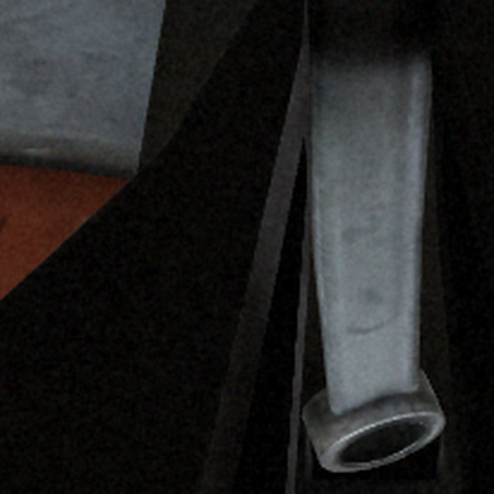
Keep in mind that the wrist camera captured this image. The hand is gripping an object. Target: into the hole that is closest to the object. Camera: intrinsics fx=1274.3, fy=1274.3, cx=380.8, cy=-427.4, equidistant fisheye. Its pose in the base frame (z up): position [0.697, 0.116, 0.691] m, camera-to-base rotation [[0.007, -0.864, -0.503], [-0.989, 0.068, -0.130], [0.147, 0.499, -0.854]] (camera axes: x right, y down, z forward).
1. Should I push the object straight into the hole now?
No. Twist the object 21 deg clockwise, as seen from its rear end. Then push it straight in.
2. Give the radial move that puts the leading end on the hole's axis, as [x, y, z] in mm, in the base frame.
[0.0, -0.3, -0.1]
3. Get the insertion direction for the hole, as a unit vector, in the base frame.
[-1.00, 0.00, 0.00]
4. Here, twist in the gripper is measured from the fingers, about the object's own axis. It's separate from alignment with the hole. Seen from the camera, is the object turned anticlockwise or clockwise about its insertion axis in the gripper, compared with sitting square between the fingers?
Anticlockwise
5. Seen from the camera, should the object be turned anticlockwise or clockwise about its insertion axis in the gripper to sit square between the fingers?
Clockwise
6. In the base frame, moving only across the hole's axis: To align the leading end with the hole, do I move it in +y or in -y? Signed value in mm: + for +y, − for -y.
-0.3
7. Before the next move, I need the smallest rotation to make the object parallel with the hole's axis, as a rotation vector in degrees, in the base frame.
[0, 0, 0]
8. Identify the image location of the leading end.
(373, 441)
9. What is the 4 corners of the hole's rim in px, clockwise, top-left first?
(307, 416), (443, 418), (445, 479), (304, 478)
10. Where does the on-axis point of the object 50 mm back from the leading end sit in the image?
(375, 299)
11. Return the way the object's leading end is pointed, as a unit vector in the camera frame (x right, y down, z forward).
[-0.01, 0.87, 0.50]
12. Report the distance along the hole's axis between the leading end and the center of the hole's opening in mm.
3.5 mm
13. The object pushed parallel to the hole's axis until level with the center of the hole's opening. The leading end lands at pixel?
(373, 449)
